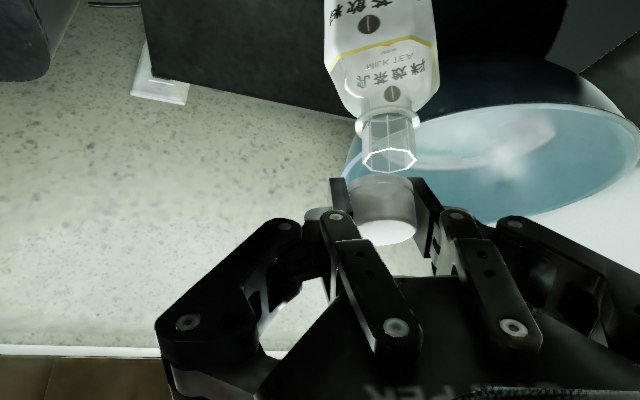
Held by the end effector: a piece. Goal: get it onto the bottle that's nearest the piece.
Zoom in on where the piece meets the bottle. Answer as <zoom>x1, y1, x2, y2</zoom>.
<zoom>290, 90, 470, 270</zoom>
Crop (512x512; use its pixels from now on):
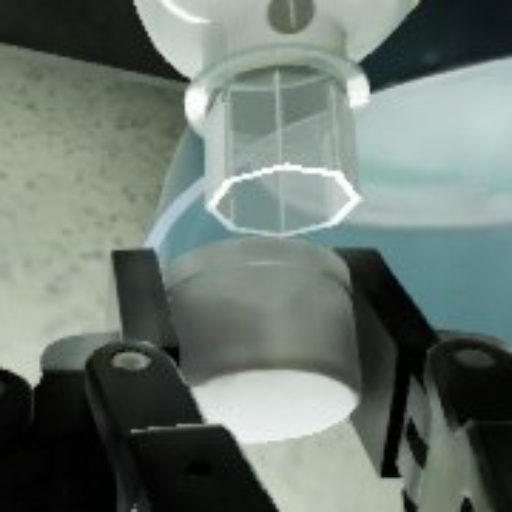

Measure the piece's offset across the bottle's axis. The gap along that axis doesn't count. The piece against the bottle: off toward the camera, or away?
toward the camera

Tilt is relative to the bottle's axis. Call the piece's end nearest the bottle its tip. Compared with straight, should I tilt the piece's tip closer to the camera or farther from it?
Closer to the camera.
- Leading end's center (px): (249, 284)
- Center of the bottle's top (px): (282, 203)
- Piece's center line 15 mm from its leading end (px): (257, 368)
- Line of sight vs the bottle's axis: 61.2 degrees
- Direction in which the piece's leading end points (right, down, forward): [-0.01, -0.90, 0.45]
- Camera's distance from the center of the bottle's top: 18.2 cm
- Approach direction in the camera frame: [0.03, -0.92, 0.39]
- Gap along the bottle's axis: 18 mm
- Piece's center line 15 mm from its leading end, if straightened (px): (252, 370)
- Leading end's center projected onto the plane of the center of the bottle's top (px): (245, 185)
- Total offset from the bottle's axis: 10 mm
